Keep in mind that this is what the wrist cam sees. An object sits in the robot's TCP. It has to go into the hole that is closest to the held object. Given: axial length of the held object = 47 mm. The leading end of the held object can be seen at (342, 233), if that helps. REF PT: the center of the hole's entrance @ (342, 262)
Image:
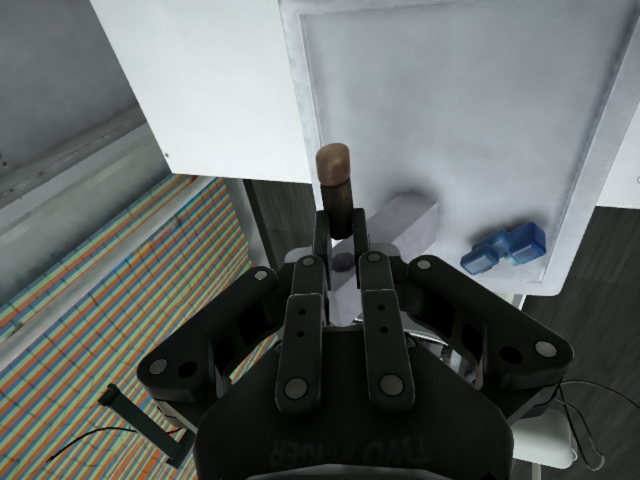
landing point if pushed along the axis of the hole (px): (347, 263)
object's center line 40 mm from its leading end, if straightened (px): (330, 164)
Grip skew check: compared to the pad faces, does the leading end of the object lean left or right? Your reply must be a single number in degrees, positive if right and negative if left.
3
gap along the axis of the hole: 22 mm
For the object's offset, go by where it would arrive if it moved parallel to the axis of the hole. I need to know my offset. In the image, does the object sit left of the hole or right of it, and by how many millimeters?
Right of it, 2 mm
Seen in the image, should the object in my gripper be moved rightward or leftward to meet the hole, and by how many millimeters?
Leftward, 2 mm
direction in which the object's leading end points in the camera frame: [0.15, 0.76, 0.63]
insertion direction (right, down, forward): [0.16, 0.76, 0.63]
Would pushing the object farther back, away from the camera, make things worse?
No
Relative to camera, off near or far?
Near
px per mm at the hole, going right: 1.8
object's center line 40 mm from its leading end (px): (331, 163)
